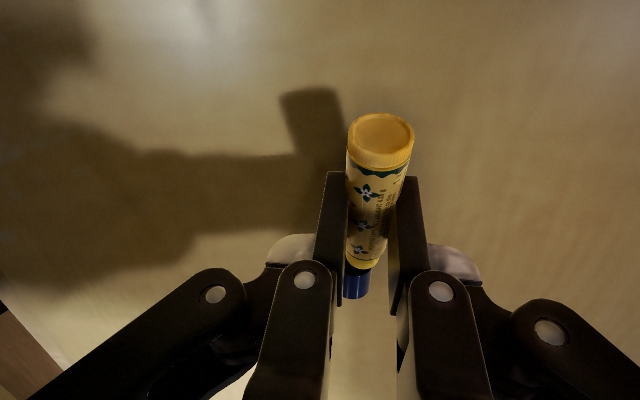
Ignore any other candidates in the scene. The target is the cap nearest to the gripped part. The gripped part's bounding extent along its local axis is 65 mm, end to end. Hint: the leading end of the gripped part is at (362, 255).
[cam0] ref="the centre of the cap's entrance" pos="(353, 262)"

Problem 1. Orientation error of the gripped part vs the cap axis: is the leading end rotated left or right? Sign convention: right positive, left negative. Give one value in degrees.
-1.5
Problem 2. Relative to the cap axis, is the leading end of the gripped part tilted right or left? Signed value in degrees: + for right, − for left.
-1.5
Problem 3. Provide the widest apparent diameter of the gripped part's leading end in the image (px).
33 px
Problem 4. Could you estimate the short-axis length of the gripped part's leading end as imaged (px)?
30 px
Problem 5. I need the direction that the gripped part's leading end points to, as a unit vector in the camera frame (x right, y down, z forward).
[0.04, 0.59, 0.80]
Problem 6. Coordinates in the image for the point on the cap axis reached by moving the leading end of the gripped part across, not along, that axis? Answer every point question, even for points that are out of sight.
(353, 254)
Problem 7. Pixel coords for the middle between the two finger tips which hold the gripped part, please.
(369, 196)
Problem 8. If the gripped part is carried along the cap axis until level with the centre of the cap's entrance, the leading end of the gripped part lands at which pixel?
(361, 263)
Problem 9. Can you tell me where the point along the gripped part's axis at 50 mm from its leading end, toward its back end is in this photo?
(374, 173)
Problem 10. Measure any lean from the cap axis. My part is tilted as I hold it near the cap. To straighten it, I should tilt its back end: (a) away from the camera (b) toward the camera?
a
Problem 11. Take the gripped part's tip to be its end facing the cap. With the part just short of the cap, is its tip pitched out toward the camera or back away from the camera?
Back away from the camera
